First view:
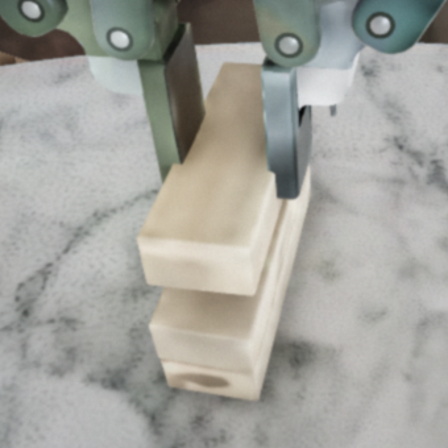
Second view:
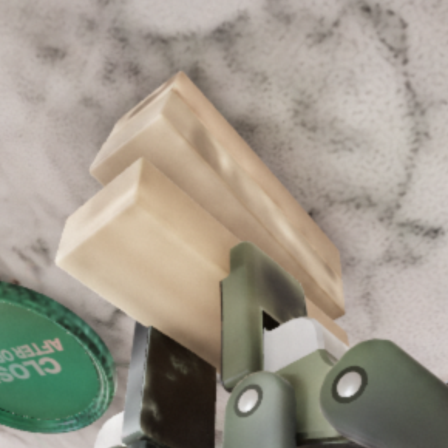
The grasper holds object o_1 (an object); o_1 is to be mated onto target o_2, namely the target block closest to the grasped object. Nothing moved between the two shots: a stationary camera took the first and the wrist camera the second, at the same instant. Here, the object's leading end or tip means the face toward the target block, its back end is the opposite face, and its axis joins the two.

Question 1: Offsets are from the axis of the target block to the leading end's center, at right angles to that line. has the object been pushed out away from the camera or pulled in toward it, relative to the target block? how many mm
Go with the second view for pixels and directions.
pushed out away from the camera, 1.6 mm
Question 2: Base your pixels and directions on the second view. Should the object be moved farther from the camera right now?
No
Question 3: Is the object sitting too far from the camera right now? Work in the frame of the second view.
Yes
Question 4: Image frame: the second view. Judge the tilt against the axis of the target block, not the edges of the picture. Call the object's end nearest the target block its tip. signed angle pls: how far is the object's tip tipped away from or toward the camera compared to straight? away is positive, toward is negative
-3.6°
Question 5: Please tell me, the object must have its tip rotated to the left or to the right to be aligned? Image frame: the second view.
To the right.
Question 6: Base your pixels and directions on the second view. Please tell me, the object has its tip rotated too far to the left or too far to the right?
Too far to the left.
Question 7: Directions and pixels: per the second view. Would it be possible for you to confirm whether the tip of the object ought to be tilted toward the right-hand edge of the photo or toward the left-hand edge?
It ought to be tilted toward the right-hand edge.
